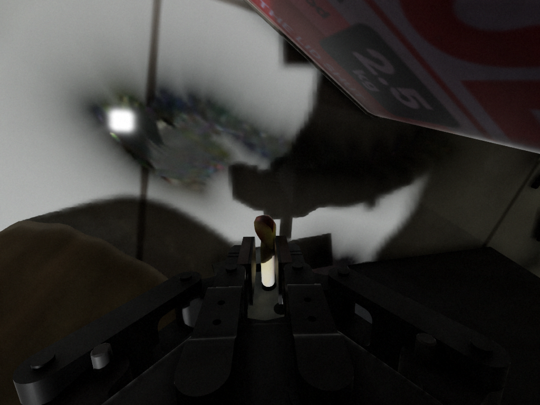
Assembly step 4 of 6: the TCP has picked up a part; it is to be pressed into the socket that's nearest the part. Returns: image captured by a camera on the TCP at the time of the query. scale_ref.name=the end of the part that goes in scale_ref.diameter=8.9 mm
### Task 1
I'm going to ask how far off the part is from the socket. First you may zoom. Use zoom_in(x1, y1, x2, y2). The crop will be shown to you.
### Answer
zoom_in(230, 220, 330, 320)
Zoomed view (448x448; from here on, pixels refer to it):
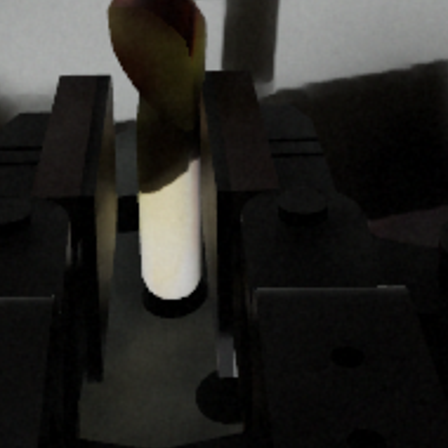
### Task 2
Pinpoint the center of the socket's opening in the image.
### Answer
(174, 294)
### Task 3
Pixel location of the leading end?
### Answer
(172, 279)
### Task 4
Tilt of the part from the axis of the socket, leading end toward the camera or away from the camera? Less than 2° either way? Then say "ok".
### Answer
away
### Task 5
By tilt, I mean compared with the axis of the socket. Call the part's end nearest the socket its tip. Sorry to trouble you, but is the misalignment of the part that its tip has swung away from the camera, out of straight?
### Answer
Yes
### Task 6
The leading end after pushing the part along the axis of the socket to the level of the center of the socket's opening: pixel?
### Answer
(174, 291)
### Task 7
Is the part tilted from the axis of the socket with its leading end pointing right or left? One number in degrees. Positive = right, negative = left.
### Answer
-5
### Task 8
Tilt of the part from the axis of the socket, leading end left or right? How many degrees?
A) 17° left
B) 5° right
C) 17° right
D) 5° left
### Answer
D
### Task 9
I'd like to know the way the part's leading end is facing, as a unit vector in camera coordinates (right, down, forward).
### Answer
[0.02, 0.82, 0.58]
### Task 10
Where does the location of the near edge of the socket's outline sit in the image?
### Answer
(178, 317)
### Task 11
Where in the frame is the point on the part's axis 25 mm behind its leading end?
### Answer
(168, 161)
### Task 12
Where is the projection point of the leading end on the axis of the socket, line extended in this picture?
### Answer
(172, 281)
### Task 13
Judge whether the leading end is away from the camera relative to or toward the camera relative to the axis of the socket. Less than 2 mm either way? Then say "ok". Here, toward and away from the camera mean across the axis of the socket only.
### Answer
ok
